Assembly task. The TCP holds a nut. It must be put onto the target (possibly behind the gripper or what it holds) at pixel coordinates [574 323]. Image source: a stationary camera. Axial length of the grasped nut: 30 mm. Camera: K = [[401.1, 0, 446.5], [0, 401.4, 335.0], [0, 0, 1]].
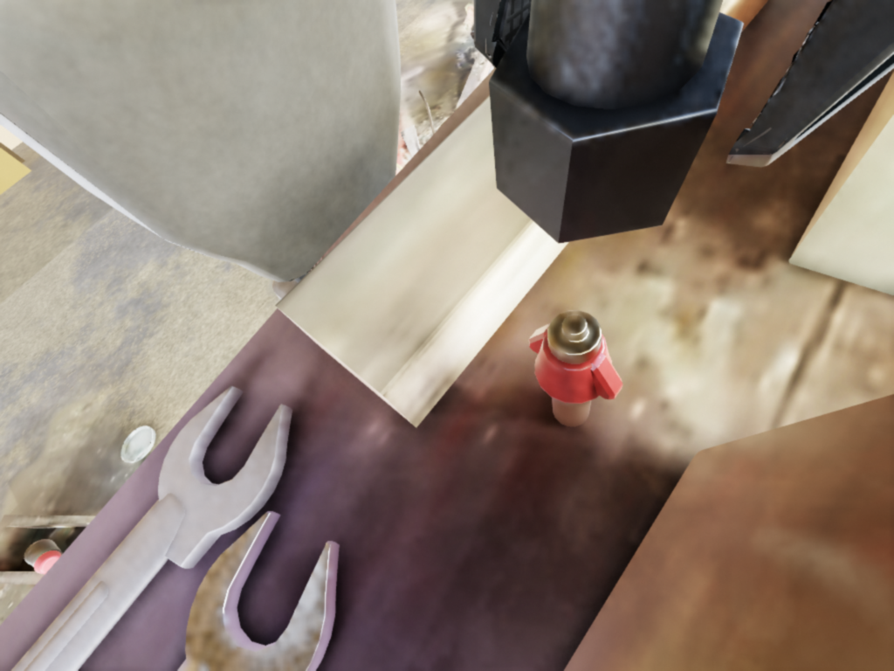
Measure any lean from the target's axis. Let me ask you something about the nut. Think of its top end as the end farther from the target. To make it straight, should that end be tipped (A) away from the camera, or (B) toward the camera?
A

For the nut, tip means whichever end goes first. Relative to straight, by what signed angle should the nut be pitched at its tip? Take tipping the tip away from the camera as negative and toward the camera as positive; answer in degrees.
+5°

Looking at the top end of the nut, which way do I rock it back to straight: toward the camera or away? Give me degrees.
Away from the camera, 5°

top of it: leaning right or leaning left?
right

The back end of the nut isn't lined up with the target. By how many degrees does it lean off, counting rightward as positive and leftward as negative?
+6°

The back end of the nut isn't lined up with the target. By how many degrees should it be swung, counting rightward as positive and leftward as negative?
-6°

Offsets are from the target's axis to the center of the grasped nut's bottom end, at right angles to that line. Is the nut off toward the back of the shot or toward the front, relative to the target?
Toward the back

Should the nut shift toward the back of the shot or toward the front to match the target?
Toward the front

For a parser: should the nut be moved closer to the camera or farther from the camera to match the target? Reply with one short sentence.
It should be moved closer to the camera.

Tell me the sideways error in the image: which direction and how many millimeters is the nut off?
Right, 1 mm
